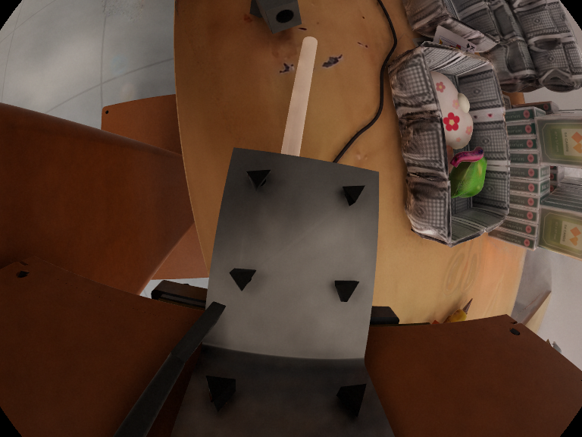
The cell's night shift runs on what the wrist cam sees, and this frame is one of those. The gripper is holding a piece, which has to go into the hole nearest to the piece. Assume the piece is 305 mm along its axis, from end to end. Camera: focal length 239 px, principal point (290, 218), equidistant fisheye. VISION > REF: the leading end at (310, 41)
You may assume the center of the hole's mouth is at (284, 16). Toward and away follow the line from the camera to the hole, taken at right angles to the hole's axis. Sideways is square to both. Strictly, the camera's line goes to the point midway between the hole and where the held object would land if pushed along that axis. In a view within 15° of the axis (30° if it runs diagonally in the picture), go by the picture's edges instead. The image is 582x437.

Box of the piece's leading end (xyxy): [303, 36, 317, 46]
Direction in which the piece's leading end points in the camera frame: [0.13, -0.99, 0.07]
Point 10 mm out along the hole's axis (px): (289, 22)
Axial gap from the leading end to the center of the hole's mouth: 33.5 mm
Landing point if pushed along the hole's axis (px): (294, 17)
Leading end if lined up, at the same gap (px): (300, 40)
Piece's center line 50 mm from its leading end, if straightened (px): (339, 89)
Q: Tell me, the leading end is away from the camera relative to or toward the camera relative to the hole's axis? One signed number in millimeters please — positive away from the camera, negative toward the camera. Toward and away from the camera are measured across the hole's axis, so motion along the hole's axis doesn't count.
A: 6.6
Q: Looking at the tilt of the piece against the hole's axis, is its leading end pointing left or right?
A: Right
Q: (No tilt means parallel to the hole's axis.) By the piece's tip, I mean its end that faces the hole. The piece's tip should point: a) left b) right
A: a
